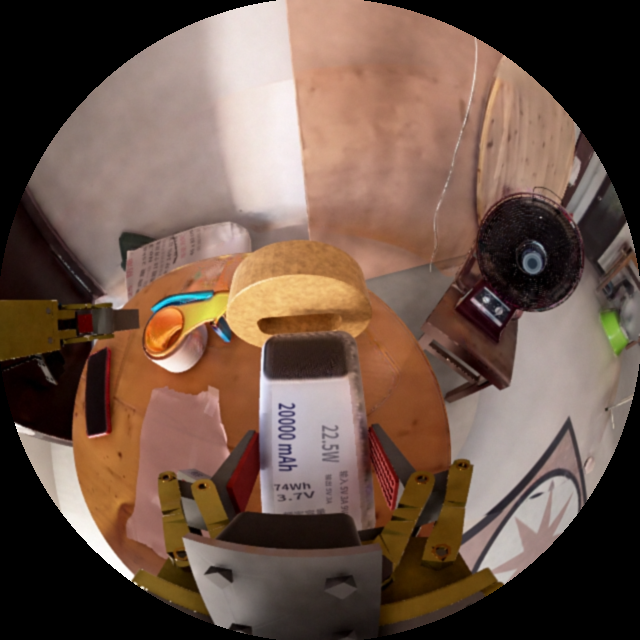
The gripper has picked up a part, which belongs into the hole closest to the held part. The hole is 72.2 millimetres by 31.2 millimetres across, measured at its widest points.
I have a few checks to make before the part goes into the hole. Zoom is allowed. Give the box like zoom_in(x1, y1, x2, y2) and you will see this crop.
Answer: zoom_in(160, 250, 520, 610)
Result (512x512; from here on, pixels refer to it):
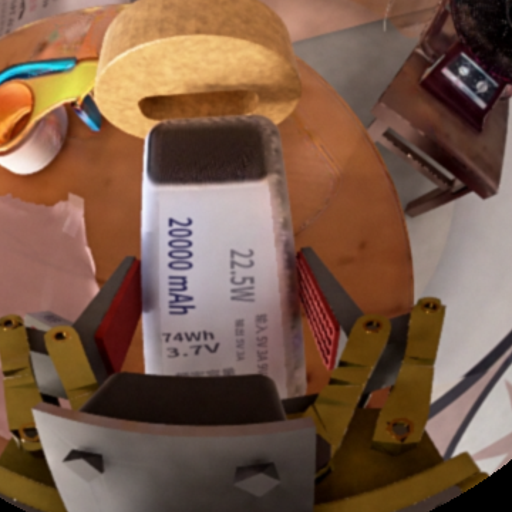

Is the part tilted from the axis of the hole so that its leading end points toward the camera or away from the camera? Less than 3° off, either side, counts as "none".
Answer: none

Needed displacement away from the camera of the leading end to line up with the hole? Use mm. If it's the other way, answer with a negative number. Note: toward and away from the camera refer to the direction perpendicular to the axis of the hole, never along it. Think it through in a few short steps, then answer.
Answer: Leading end at [212, 124], hole at [198, 106]
Gap along the axis ≈ 17.6 mm
Pushed straight in, it lands at [210, 96]
Its miss has a component of 9.0 px toward the camera
Scale that way ≈ 0.86 px/mm
Offset = 9.0 / 0.86 = 10.5 mm
Final answer: 10.5

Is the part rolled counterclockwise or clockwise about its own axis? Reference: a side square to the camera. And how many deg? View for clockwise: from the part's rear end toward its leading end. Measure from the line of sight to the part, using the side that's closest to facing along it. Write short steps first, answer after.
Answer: Across its leading end, its midline runs from [160, 127] to [264, 121]
Square to the camera, that would run from [160, 126] to [263, 122]
So it's rolled about 2° counterclockwise
Final answer: 2° counterclockwise
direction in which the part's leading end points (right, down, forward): [-0.06, -0.85, 0.52]
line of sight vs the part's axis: 63°
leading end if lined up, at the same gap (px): [199, 132]
